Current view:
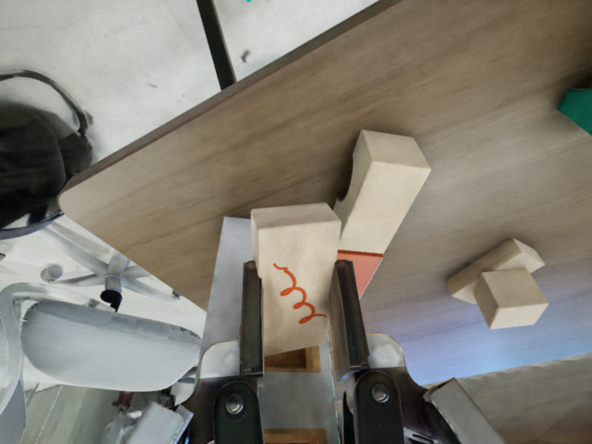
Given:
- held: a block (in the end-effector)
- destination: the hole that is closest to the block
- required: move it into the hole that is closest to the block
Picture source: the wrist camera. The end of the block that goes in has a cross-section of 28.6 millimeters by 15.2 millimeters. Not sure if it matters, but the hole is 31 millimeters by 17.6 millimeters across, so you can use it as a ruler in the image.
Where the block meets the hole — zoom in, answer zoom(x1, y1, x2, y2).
zoom(200, 170, 450, 420)
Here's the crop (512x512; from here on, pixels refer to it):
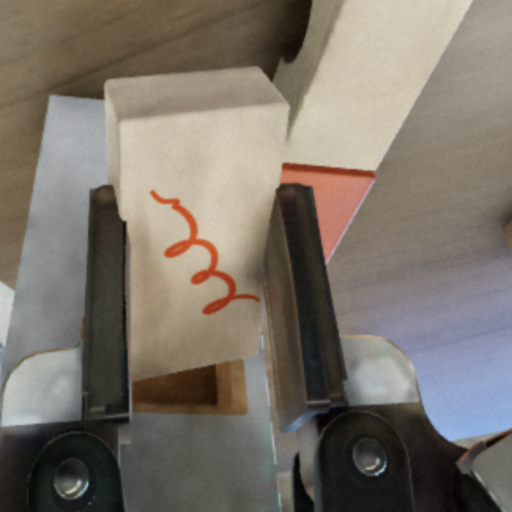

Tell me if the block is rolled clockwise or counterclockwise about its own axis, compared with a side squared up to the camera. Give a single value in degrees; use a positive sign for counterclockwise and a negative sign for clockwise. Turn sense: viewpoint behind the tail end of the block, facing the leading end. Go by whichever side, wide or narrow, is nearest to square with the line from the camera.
17

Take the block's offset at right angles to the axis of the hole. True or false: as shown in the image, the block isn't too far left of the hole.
True

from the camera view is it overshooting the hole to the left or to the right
to the right

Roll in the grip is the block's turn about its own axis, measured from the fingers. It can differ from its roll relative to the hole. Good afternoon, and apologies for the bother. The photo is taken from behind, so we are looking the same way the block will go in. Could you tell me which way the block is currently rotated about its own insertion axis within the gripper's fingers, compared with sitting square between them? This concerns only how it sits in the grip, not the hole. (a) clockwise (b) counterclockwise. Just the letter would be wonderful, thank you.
b

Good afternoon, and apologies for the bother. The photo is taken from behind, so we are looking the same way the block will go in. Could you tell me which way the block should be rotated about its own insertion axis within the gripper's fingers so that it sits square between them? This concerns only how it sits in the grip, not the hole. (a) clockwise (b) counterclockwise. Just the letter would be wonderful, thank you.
a

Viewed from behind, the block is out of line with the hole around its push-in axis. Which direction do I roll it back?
Clockwise

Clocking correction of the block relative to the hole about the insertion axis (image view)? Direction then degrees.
CW 12 deg

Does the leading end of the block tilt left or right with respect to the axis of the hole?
Right

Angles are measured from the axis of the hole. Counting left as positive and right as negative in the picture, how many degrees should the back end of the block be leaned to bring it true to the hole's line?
-11°

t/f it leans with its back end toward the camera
false

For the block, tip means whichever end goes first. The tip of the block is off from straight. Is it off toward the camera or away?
toward

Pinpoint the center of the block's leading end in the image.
[184, 341]

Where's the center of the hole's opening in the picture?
[162, 363]

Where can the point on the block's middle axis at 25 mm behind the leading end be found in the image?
[187, 251]

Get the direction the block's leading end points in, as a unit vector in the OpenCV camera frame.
[-0.04, 0.87, 0.49]

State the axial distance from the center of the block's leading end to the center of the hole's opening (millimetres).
13

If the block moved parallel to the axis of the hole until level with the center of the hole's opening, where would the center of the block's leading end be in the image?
[175, 367]

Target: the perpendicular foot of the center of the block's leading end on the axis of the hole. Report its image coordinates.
[170, 337]

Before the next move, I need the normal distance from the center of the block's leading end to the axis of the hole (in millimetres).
3
